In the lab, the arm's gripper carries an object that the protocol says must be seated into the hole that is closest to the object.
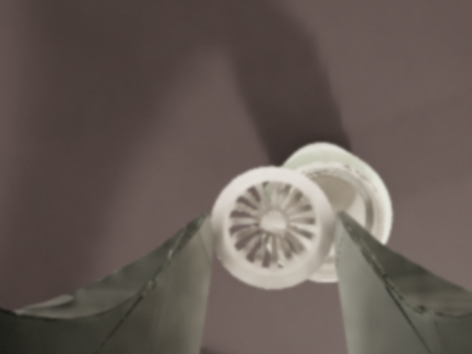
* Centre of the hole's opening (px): (325, 225)
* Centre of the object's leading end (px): (274, 220)
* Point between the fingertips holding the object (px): (271, 208)
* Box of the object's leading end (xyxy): [233, 179, 315, 259]
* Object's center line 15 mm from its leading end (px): (272, 228)
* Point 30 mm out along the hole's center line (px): (327, 242)
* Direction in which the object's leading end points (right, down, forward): [0.01, -0.20, 0.98]
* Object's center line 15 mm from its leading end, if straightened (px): (270, 228)
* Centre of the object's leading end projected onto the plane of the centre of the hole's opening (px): (278, 211)
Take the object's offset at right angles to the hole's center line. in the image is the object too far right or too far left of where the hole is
too far left
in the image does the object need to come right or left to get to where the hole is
right
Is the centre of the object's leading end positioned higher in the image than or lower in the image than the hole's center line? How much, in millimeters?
Higher, 5.7 mm
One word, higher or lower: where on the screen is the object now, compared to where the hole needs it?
higher
